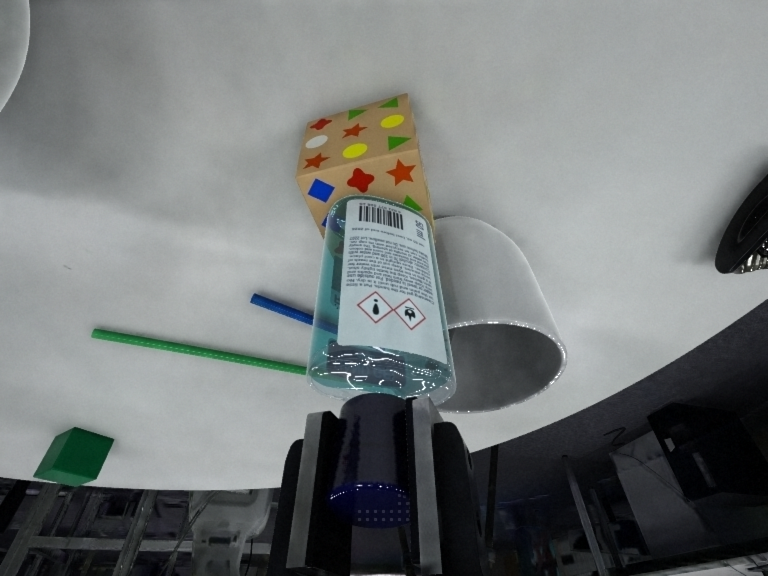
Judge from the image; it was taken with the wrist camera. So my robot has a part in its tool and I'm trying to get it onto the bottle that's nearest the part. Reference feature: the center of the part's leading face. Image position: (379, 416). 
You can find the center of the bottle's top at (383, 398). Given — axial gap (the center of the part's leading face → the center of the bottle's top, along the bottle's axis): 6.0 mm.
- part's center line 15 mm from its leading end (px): (375, 464)
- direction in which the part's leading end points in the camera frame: [0.05, -0.61, 0.79]
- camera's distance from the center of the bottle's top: 12.5 cm
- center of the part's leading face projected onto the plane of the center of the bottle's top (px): (378, 398)
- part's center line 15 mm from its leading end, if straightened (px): (379, 468)
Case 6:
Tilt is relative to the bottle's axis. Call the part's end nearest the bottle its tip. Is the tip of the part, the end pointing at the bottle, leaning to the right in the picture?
Yes
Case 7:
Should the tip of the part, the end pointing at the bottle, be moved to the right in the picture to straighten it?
No
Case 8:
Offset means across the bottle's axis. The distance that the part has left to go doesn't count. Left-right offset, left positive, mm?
1.5 mm
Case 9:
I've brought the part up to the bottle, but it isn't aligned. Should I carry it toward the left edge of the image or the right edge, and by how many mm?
The right edge, 1.5 mm
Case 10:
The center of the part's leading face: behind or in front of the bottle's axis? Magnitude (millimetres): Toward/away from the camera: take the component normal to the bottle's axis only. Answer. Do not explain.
0.5 mm in front
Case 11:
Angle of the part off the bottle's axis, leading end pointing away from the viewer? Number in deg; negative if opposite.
10
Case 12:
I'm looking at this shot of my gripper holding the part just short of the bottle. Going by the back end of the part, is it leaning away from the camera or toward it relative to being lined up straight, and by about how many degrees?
Toward the camera, 10°
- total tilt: 10 degrees
